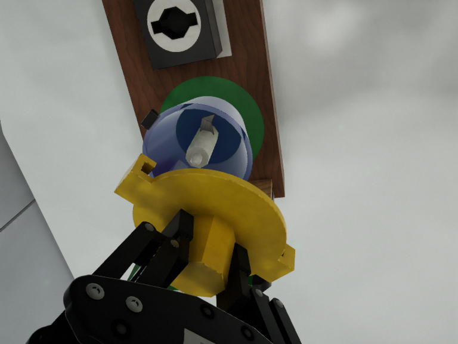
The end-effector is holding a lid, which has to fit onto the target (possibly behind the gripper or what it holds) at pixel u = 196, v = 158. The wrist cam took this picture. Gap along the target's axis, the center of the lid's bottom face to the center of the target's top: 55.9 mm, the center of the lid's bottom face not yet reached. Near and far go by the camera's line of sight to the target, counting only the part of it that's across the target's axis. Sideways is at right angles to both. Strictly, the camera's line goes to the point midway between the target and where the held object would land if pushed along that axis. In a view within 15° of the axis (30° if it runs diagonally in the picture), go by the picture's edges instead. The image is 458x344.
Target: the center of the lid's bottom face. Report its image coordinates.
(213, 212)
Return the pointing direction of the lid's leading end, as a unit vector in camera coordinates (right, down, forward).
[0.17, -0.65, 0.74]
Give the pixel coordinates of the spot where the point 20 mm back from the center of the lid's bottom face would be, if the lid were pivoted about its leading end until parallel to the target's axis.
(205, 238)
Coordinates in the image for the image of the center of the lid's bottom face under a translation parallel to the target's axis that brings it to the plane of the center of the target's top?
(227, 162)
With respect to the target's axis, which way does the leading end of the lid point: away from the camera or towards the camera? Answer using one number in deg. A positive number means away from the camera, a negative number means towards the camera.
-15
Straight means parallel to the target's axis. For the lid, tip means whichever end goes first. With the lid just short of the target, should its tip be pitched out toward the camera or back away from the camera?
Back away from the camera
